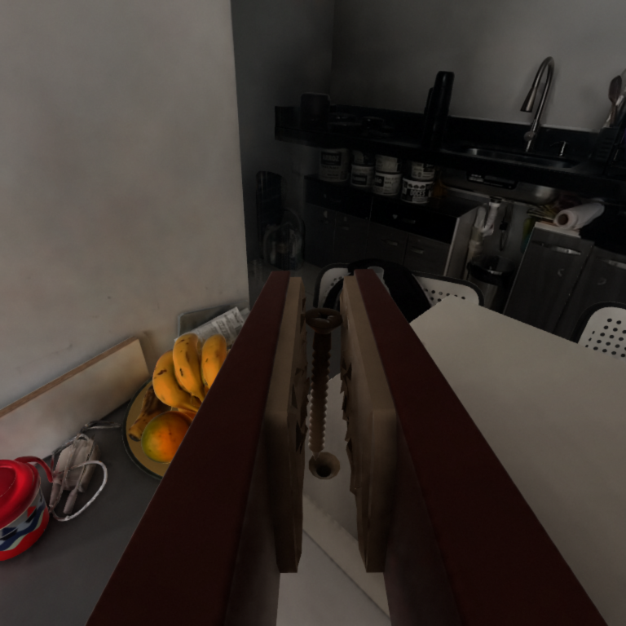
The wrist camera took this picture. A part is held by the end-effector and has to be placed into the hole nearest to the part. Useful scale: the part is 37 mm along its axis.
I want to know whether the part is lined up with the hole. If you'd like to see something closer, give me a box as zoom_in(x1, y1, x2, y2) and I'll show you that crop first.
zoom_in(190, 340, 400, 550)
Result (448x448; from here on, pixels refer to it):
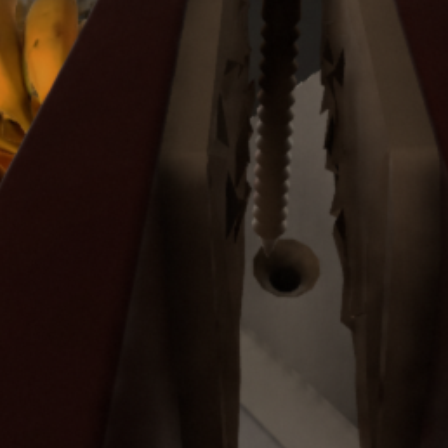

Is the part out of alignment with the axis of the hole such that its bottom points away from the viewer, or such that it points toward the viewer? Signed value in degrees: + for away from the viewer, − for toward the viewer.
-5.0

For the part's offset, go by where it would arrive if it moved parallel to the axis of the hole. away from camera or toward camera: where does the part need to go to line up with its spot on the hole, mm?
away from camera, 4.0 mm

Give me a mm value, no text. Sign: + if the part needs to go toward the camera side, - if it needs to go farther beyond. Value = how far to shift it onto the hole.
-4.0
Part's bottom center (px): (267, 258)
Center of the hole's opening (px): (286, 266)
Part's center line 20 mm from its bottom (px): (276, 106)
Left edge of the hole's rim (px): (257, 264)
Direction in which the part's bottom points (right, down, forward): [-0.04, 0.89, 0.46]
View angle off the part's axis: 41.5 degrees
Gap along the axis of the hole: 0.66 cm
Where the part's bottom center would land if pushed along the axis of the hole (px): (265, 296)
